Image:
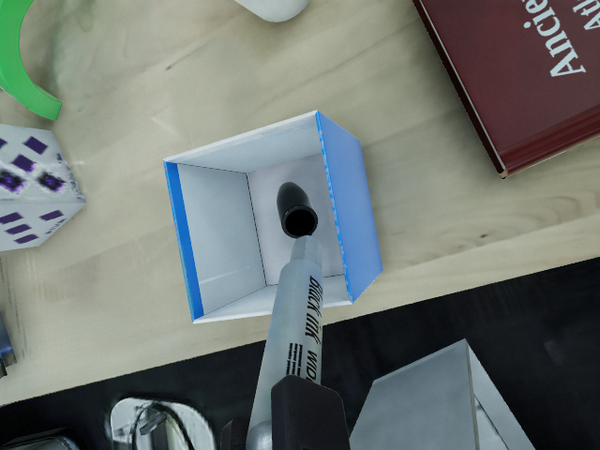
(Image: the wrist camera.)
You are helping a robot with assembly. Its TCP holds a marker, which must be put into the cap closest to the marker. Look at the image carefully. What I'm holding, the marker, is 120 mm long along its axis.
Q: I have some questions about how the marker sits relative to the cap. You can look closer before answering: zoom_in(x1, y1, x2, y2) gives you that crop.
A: zoom_in(230, 210, 400, 380)
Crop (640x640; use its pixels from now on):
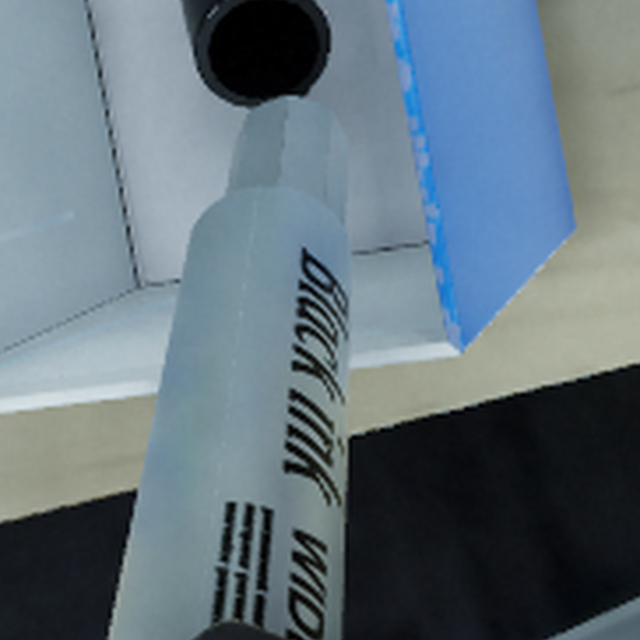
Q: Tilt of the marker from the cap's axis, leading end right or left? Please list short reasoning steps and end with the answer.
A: Leading end at [291, 144]
50 mm back along its center line: [266, 371]
If it were straight, that would be at [368, 369]
The difference has a component of 96.9 px left
At about 8.85 px/mm, that's 96.9 / 8.85 = 10.9 mm
Its rear end leans asin(10.9 / 50) = 13° that way, so its leading end points right
=> Right
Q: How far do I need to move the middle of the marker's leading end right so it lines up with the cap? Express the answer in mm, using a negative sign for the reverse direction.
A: +0.7
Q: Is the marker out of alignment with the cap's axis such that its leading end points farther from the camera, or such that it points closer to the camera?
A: Farther
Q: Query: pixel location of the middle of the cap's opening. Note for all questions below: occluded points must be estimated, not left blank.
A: [264, 48]
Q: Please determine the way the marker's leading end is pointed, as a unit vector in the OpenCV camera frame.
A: [0.07, -0.46, 0.89]
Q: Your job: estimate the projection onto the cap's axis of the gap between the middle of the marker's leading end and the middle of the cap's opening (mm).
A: 26.7 mm
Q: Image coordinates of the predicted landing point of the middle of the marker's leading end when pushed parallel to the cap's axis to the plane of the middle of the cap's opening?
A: [262, 58]
